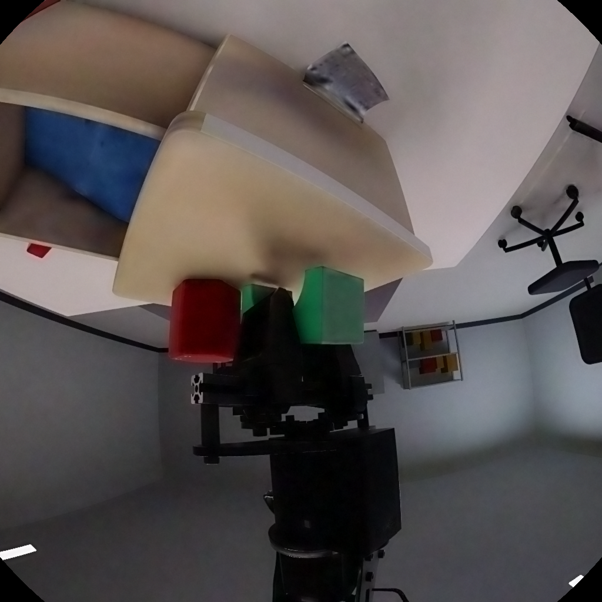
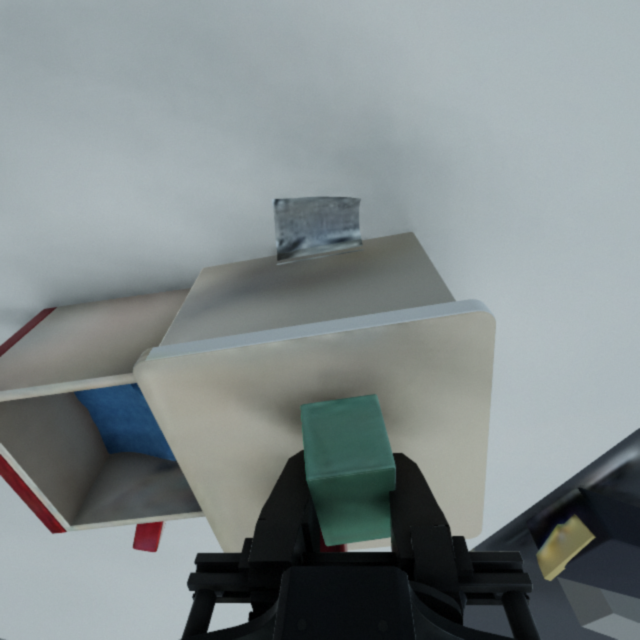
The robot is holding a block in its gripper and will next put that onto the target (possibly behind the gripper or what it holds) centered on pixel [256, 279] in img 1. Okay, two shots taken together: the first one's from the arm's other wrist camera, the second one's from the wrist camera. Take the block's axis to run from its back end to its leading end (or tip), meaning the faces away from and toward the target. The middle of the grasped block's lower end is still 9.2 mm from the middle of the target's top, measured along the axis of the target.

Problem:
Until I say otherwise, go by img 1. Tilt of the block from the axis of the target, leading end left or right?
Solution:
Right

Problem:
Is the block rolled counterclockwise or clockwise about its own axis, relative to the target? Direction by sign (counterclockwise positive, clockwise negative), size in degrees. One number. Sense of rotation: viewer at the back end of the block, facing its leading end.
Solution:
-1.7

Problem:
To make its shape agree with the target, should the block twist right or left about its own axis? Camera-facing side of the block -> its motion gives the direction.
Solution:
Left

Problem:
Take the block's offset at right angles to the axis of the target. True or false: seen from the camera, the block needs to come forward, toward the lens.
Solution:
False

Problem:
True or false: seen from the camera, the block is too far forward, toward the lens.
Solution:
True

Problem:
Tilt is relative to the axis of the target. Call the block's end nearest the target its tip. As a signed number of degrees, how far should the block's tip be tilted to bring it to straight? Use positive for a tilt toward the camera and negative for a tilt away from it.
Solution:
-9.8°

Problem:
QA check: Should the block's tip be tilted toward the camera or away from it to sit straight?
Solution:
The tip should be tilted 9.8° away from the camera.
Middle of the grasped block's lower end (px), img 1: (298, 281)
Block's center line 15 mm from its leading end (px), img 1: (297, 311)
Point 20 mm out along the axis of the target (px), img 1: (256, 313)
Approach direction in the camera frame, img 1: [-0.06, -0.95, 0.31]
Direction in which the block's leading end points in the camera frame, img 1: [0.02, -0.99, 0.15]
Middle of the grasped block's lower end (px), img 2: (343, 439)
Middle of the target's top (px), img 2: (334, 465)
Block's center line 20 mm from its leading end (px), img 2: (350, 485)
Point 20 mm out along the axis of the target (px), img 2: (336, 503)
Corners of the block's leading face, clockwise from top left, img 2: (299, 402), (376, 391), (379, 469), (318, 478)
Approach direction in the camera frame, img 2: [-0.01, -0.52, 0.86]
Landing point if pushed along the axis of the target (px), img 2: (342, 423)
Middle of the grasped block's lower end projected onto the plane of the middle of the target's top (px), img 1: (297, 265)

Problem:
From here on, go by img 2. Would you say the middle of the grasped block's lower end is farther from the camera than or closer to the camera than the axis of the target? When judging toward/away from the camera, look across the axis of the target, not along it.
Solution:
Closer

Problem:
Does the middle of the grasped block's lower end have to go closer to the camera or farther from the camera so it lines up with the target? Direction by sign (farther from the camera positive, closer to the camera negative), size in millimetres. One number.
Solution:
27.7
